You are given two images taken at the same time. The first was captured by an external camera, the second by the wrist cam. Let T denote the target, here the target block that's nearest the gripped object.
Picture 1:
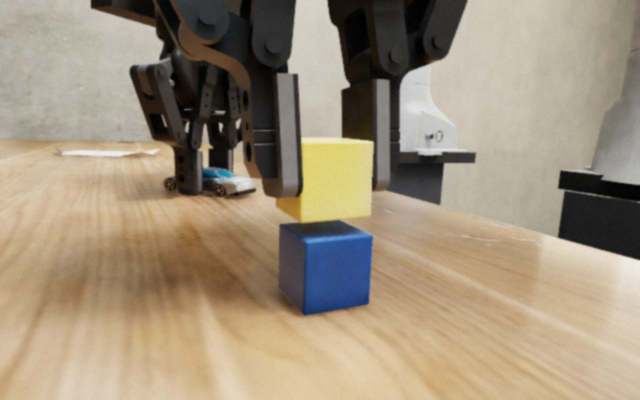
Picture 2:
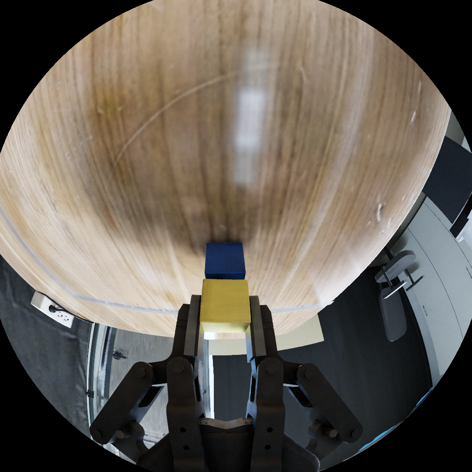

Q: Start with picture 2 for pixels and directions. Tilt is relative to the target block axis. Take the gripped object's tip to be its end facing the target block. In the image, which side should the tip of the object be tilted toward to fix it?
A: Left
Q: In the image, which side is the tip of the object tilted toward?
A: Right
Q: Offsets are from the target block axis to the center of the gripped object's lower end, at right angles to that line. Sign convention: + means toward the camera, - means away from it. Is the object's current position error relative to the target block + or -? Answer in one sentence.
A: The error is +.
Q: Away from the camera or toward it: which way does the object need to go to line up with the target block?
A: away
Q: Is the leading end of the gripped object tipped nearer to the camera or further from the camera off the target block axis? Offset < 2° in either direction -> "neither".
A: neither
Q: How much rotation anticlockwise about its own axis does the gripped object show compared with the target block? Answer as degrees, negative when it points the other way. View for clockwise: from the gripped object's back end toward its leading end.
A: -1
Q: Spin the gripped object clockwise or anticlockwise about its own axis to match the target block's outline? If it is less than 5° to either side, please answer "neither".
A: neither
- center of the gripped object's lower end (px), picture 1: [321, 212]
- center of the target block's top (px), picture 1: [324, 229]
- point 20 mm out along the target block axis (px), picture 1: [326, 172]
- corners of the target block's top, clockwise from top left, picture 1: [278, 223], [339, 219], [374, 235], [305, 241]
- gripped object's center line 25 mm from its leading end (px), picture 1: [322, 141]
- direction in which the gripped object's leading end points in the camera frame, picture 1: [-0.02, 0.98, 0.20]
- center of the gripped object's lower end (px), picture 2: [225, 288]
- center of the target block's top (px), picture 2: [225, 283]
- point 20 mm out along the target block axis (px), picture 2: [226, 311]
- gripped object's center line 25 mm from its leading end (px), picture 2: [224, 327]
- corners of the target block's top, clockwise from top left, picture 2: [204, 273], [246, 272], [243, 291], [207, 291]
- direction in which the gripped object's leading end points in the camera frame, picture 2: [-0.03, -0.72, 0.69]
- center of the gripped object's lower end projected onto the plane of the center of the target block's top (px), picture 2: [224, 281]
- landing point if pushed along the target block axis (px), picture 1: [320, 227]
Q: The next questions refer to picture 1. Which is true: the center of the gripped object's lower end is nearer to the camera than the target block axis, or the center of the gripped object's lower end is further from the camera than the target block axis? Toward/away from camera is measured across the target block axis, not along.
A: further
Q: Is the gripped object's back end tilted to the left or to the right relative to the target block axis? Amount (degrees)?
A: left, 1°
